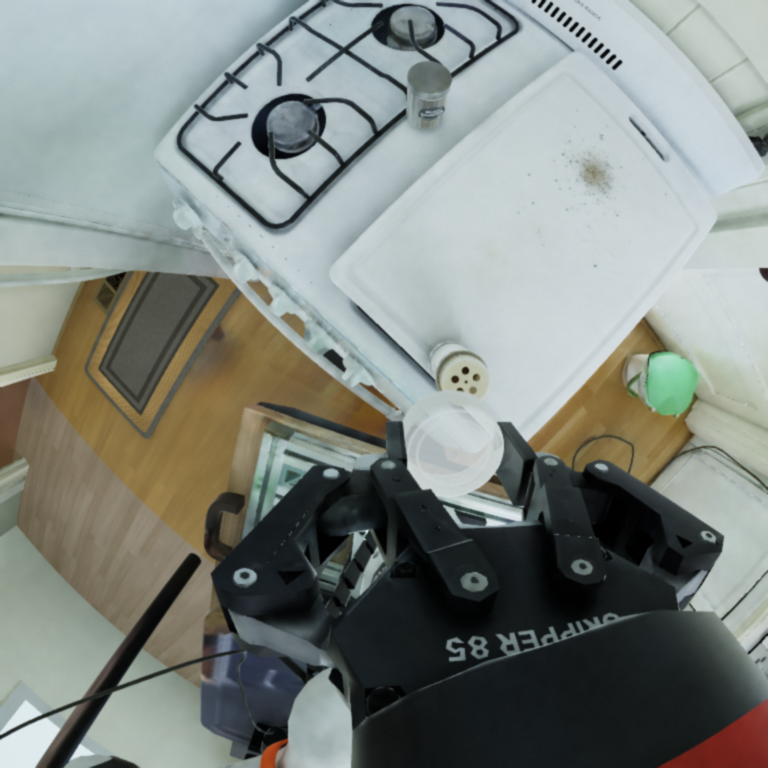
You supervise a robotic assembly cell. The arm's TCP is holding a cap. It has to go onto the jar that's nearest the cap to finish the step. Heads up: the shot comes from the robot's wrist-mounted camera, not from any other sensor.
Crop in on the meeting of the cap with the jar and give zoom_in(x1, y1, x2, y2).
zoom_in(310, 370, 500, 560)
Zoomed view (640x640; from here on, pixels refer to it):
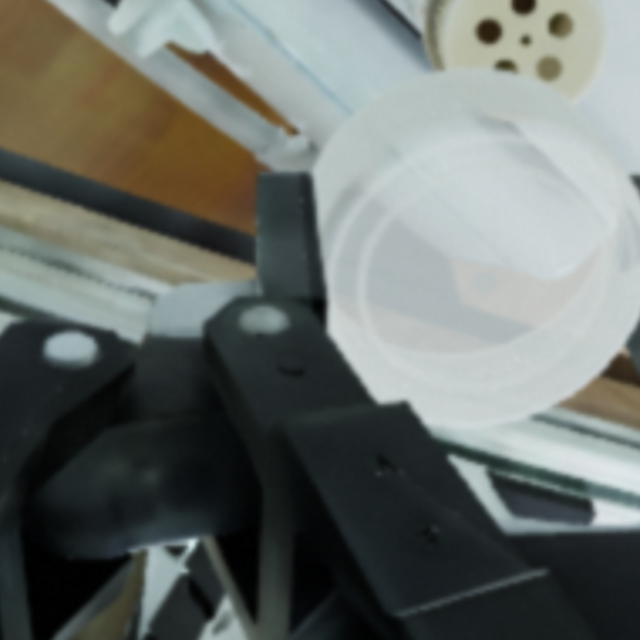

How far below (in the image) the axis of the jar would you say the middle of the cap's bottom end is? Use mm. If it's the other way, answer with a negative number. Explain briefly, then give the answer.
Leading end at [461, 221], jar at [526, 40]
Gap along the axis ≈ 122.9 mm
Pushed straight on, it lands at [394, 35]
Its miss has a component of 3.7 px up in the image
Scale that way ≈ 4.29 px/mm
Offset = 3.7 / 4.29 = 0.9 mm
Answer: -0.9
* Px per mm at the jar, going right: 4.3
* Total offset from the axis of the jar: 30.4 mm
